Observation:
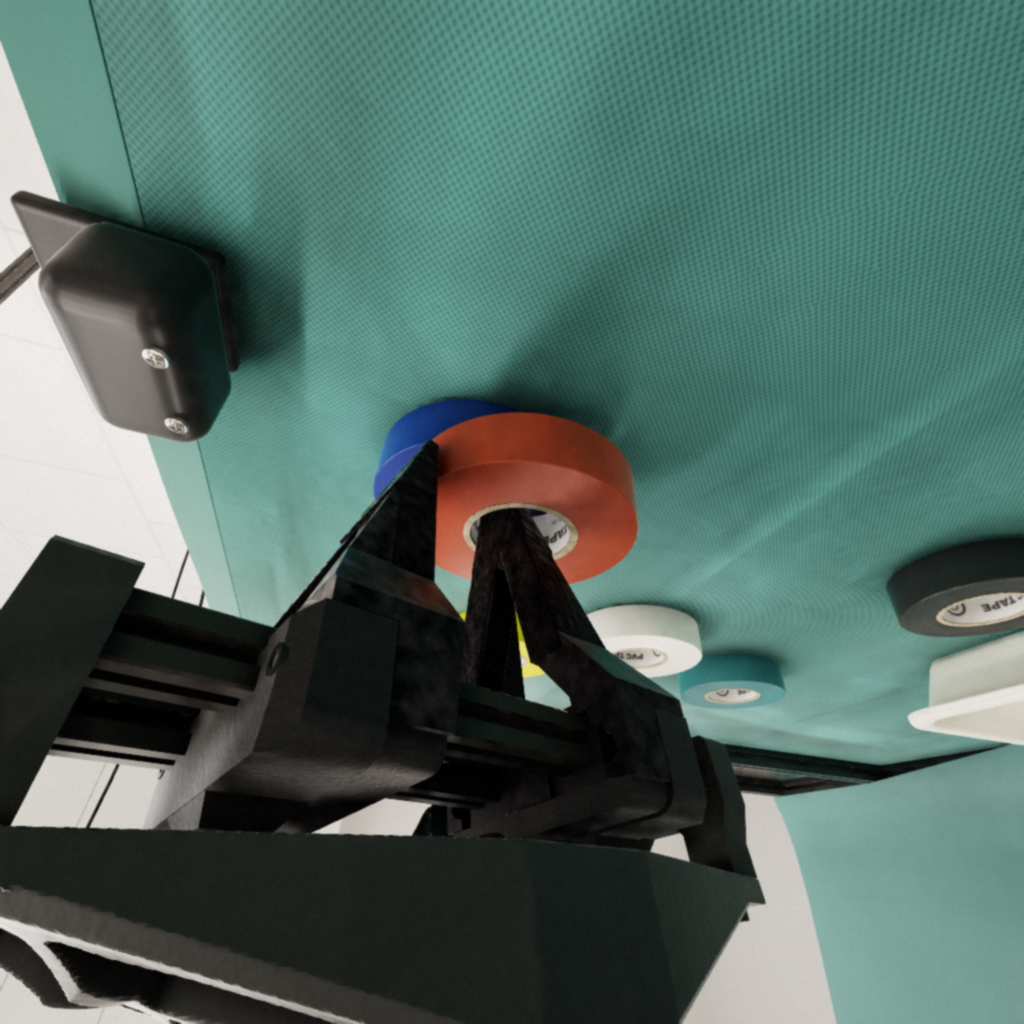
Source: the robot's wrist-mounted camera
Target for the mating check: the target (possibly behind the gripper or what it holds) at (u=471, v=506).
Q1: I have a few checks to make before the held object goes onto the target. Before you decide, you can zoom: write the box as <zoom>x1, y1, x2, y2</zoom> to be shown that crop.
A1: <zoom>260, 140, 770, 650</zoom>
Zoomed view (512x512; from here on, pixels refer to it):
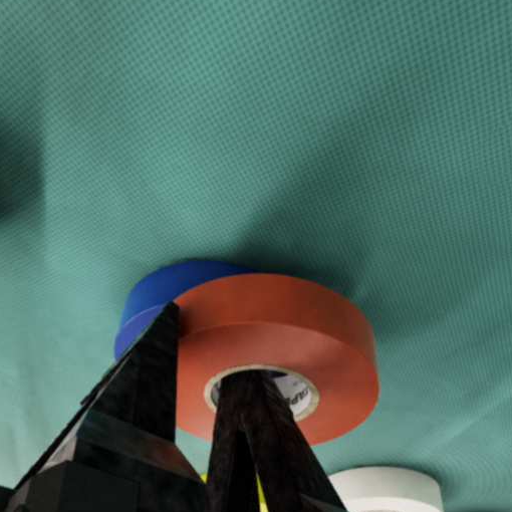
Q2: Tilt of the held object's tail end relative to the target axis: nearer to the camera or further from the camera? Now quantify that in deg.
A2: 0°
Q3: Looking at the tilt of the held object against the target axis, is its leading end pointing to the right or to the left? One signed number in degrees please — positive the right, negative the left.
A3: -1
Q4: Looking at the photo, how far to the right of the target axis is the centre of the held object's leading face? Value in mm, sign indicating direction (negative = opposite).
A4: 17.7
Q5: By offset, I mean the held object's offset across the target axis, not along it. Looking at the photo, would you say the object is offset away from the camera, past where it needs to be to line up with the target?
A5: No
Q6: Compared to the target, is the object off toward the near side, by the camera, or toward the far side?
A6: Toward the near side, 16.1 mm.
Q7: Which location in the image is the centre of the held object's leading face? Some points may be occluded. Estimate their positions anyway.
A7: (263, 352)
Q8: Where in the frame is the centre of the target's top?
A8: (212, 368)
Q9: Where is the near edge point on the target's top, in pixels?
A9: (214, 301)
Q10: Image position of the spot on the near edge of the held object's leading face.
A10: (276, 272)
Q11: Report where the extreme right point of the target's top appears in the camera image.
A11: (310, 377)
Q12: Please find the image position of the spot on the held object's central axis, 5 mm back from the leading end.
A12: (262, 363)
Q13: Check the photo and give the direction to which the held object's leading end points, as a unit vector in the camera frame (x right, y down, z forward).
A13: [0.05, -0.82, 0.57]
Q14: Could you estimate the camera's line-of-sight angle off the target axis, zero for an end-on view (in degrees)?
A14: 55°
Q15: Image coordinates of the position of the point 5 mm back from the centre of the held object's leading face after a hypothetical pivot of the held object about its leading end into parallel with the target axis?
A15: (262, 363)
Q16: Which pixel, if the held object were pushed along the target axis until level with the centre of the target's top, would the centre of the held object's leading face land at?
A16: (263, 346)
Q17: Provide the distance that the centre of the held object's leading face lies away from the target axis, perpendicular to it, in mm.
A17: 23.9 mm
